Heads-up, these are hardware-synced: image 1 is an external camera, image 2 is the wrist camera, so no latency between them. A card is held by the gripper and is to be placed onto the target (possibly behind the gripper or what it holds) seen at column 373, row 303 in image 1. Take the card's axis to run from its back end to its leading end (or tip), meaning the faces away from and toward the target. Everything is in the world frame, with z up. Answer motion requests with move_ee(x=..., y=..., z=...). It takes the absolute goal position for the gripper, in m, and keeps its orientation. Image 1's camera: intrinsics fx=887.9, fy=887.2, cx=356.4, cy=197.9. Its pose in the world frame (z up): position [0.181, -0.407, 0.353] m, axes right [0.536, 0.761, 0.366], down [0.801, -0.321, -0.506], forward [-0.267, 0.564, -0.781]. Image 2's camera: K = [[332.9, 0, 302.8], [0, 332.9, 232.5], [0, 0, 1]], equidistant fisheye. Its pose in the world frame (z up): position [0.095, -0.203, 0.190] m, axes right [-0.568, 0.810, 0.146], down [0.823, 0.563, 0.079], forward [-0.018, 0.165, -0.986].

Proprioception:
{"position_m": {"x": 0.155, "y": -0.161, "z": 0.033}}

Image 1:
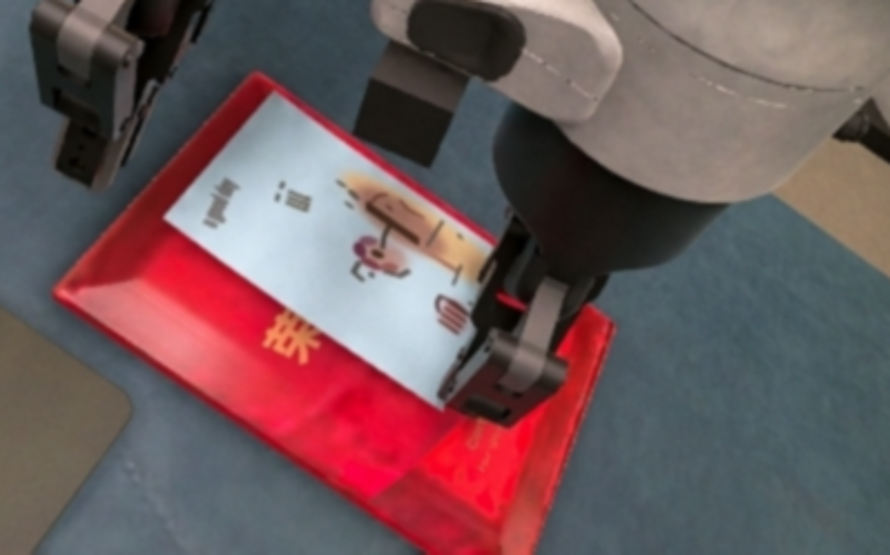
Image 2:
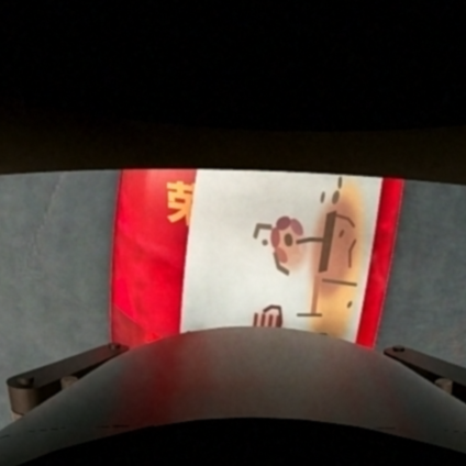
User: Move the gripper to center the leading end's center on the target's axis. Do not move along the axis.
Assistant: move_ee(x=0.167, y=-0.171, z=0.033)
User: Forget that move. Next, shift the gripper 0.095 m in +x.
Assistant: move_ee(x=0.250, y=-0.161, z=0.033)
